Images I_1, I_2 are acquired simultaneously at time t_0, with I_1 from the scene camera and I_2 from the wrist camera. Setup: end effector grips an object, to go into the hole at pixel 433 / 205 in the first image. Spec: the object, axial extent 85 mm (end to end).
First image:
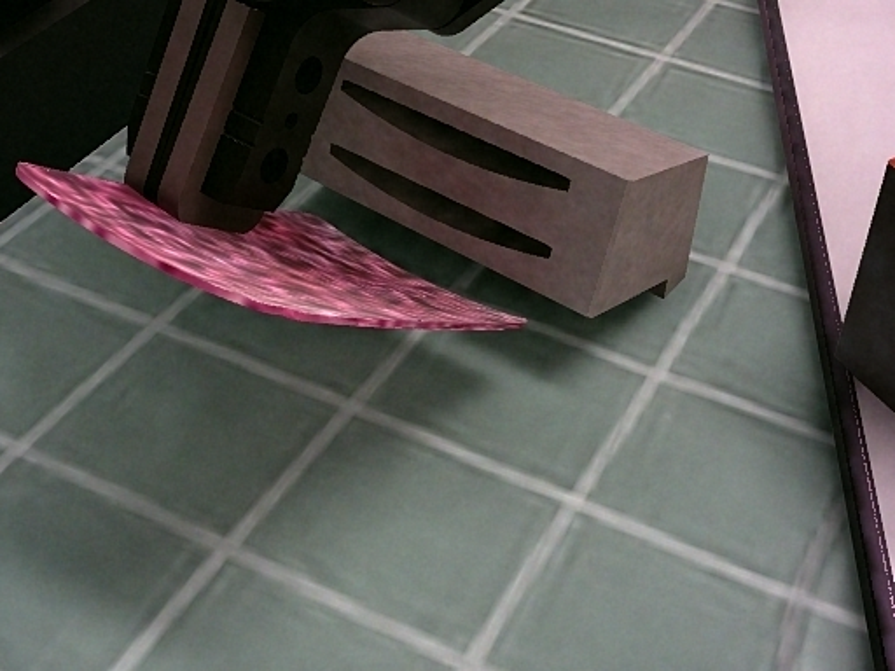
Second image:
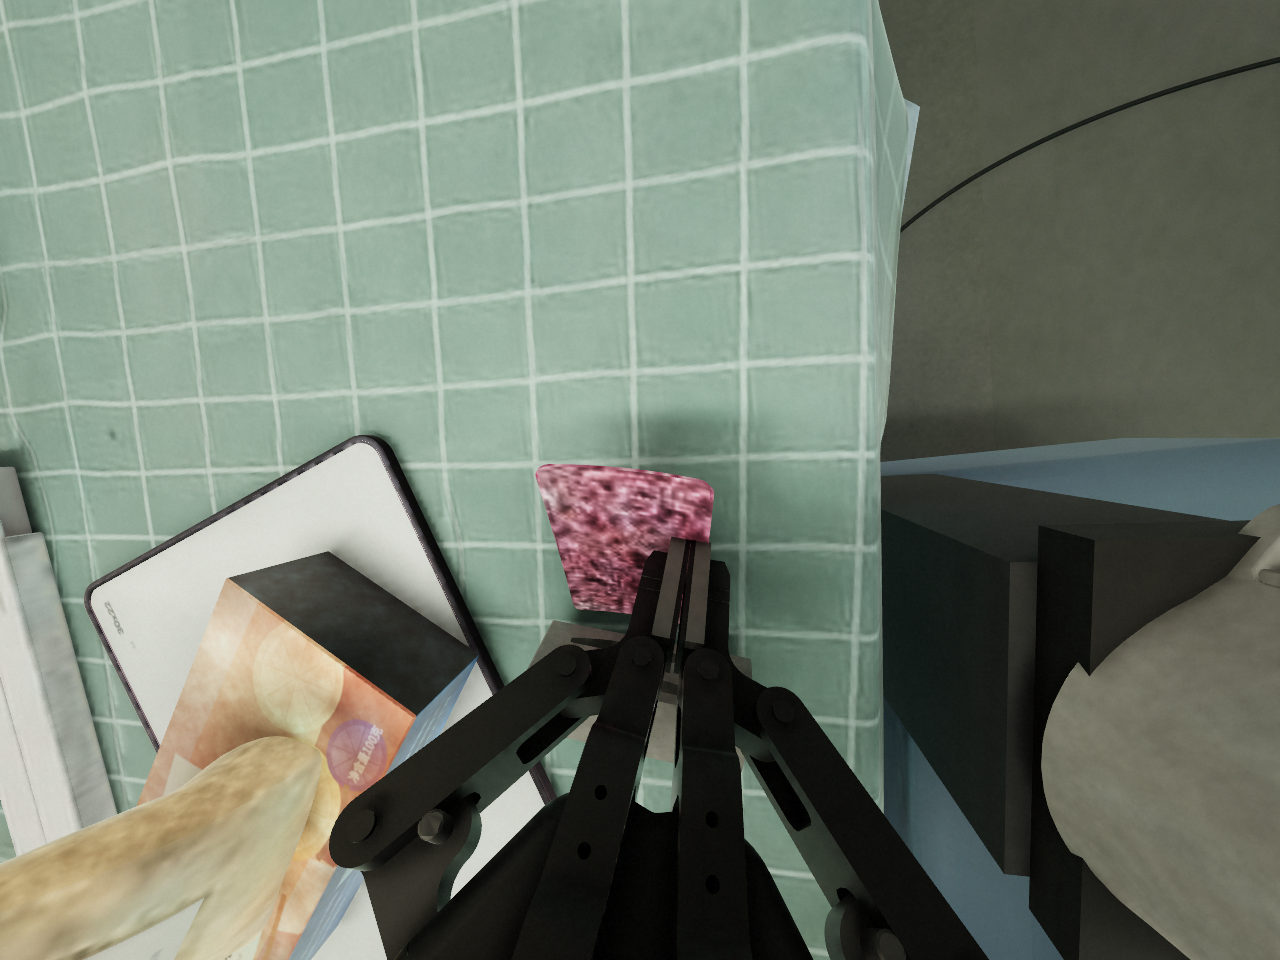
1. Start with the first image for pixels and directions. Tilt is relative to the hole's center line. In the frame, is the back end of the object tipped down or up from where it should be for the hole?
up
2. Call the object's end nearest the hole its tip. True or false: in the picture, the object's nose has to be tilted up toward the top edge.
True
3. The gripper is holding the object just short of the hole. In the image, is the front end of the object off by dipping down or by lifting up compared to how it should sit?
down
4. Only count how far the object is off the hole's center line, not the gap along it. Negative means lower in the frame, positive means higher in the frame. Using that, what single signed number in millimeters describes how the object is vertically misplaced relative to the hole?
-12 mm
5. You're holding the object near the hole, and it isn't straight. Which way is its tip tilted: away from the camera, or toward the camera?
away
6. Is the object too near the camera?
No
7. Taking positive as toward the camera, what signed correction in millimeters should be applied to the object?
+5 mm
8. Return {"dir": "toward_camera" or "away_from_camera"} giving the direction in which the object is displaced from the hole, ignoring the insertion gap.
{"dir": "away_from_camera"}
